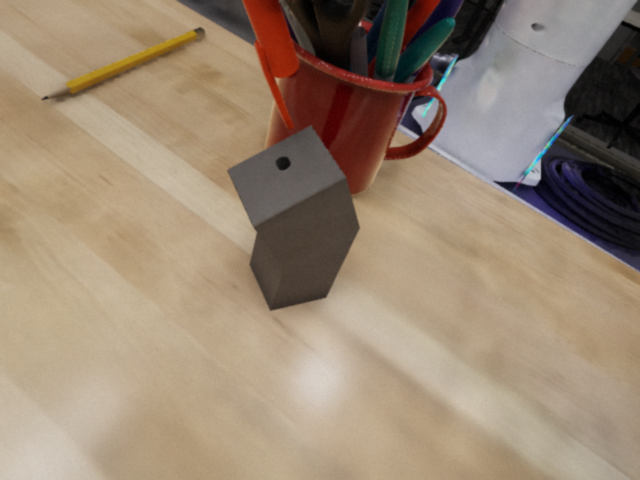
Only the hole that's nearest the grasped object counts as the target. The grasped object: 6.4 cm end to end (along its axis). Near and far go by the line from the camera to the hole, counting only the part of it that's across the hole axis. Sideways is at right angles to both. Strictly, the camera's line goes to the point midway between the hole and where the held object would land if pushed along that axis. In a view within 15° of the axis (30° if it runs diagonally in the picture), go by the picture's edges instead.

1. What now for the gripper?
Move the grasped object 7.5 mm left and 7.7 mm toward the camera. Then slide it straight in.
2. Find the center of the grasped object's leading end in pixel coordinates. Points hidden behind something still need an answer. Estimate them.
[290, 128]
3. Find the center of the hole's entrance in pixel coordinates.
[283, 163]
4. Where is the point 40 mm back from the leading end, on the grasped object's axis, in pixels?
[248, 23]
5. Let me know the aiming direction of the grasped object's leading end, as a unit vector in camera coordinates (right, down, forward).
[0.22, 0.47, 0.86]
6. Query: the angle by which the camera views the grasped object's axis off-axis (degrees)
47°
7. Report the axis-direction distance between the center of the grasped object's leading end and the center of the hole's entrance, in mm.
6.6 mm
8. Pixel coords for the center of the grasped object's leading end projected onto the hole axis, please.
[277, 151]
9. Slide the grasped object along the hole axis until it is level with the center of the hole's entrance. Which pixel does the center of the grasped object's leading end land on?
[295, 140]
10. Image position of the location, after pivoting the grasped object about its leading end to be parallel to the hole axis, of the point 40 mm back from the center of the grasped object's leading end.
[249, 24]
